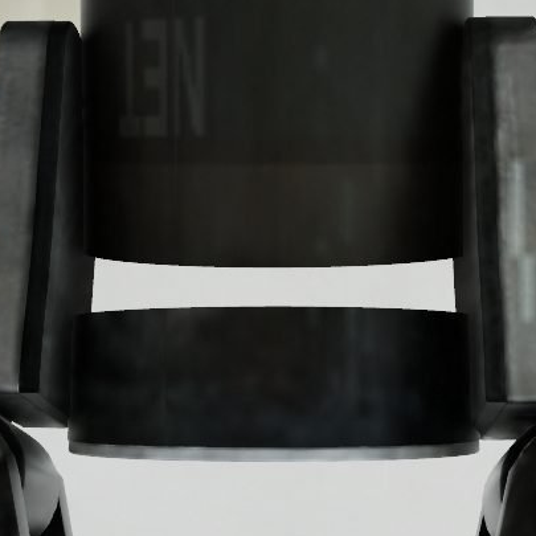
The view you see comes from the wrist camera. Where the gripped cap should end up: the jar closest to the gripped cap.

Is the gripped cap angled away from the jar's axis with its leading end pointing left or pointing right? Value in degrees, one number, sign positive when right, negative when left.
0

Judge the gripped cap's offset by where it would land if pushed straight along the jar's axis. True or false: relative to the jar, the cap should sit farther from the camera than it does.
True

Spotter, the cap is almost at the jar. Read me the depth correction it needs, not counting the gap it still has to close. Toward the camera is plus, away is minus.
-4.1 mm

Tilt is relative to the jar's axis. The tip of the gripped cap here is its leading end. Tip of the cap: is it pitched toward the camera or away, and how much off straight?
Away, 10°

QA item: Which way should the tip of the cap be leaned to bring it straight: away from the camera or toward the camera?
The tip should be leaned 10° toward the camera.

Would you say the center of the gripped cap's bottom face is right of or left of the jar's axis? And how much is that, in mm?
Left, 0.5 mm
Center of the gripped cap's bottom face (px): (273, 318)
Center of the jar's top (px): (277, 250)
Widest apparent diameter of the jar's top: 389 px
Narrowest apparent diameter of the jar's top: 31 px
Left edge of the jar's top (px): (81, 252)
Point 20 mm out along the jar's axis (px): (279, 443)
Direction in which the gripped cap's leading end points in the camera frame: [0.00, -0.99, 0.17]
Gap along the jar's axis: 6.5 mm
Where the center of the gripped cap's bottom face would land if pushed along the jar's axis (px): (272, 253)
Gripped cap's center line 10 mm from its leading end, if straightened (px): (274, 418)
